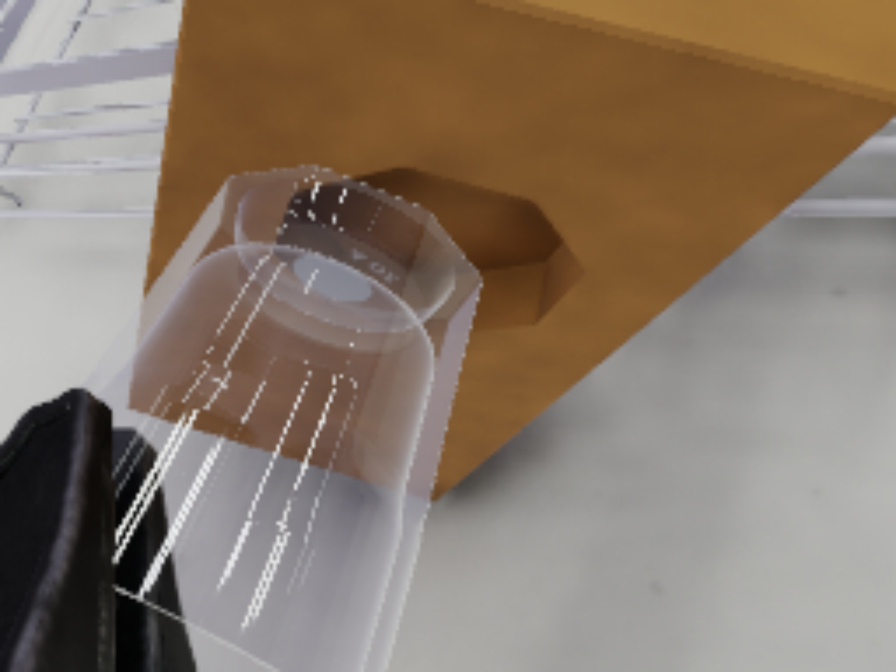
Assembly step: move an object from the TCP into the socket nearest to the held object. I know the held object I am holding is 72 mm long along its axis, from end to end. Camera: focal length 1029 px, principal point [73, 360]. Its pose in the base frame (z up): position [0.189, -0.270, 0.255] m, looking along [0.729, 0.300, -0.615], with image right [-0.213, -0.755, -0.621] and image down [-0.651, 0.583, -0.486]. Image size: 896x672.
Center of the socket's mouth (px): [418, 261]
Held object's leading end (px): [342, 249]
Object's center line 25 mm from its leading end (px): [285, 373]
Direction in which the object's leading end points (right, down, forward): [0.45, -0.85, 0.28]
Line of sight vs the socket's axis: 58 degrees
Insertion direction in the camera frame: [0.31, -0.87, 0.38]
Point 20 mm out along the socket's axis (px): [396, 359]
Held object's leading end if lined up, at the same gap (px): [412, 287]
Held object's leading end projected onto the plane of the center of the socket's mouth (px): [349, 222]

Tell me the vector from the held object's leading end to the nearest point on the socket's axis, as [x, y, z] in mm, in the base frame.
[-4.3, -5.2, -13.6]

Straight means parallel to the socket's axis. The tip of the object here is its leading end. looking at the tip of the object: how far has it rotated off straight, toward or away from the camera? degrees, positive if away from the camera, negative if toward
-3°

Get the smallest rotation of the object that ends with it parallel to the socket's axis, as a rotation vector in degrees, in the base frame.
[-1, -2, 9]

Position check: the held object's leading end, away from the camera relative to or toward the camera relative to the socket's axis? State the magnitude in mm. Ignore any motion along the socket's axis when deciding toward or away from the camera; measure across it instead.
Toward, 8 mm

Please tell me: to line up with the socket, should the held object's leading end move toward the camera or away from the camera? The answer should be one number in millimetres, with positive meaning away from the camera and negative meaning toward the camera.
8

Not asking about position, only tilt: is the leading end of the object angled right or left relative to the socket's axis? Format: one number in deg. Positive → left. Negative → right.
-9

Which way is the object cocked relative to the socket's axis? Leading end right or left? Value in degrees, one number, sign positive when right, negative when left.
9

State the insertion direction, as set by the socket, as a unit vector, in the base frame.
[0.78, -0.63, 0.00]
